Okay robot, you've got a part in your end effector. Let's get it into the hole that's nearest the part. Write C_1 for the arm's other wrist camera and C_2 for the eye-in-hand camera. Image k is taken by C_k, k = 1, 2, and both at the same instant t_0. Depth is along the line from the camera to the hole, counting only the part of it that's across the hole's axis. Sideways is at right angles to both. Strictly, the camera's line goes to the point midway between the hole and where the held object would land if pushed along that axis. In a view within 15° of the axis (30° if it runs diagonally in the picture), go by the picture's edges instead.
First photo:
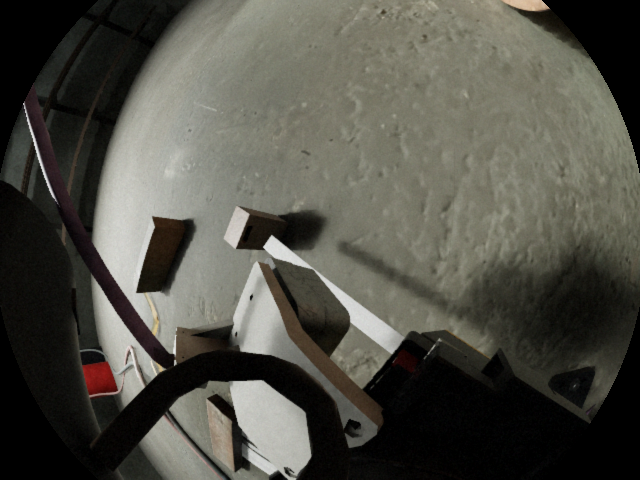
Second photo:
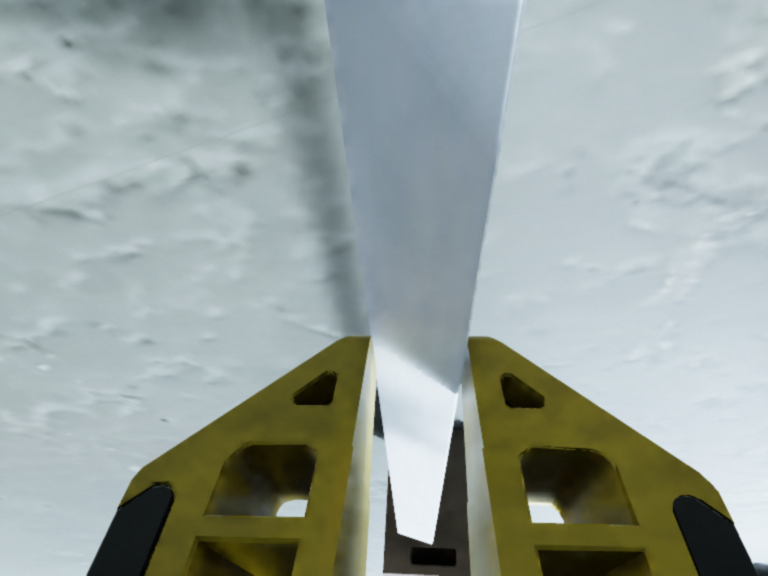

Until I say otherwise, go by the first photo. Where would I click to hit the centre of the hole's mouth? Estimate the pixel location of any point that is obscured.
(247, 234)
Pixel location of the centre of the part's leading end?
(267, 241)
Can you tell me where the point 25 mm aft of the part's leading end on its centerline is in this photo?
(284, 255)
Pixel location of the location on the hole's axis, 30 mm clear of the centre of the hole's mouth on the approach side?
(266, 249)
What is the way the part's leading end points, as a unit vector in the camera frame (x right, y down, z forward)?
[-0.70, -0.48, 0.53]
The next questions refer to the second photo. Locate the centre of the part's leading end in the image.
(415, 536)
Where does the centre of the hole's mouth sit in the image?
(433, 556)
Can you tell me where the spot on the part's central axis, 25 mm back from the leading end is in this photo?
(415, 525)
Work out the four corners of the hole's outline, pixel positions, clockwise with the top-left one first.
(410, 547), (456, 548), (456, 566), (410, 564)
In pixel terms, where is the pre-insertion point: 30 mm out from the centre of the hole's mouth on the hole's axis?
(433, 536)
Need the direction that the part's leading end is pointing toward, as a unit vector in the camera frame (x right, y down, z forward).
[0.04, 0.49, 0.87]
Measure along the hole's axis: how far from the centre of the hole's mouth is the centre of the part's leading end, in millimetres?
27.9 mm
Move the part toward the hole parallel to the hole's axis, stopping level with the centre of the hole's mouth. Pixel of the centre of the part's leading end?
(417, 555)
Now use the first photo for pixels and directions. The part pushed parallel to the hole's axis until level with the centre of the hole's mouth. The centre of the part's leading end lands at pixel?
(249, 228)
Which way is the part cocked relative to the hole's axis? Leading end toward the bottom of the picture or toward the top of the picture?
Up
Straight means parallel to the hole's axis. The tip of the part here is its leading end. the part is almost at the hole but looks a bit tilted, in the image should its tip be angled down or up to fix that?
its tip should be angled down.
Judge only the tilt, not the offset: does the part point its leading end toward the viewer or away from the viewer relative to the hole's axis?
Away
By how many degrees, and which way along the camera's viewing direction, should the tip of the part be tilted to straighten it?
5.8° toward the camera
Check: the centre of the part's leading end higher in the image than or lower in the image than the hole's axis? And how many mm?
6.5 mm higher
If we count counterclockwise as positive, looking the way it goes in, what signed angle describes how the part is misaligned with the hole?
-14.7°
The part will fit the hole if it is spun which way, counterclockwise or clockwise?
counterclockwise
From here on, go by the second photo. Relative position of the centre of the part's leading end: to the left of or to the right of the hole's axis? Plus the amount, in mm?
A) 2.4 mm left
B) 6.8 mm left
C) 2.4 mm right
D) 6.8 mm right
B
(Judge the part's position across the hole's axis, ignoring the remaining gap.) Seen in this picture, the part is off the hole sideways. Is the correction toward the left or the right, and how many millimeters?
Toward the right, 6.8 mm
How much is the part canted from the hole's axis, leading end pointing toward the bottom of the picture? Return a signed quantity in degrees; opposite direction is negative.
-6.8
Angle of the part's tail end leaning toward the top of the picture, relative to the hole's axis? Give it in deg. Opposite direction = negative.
-6.8
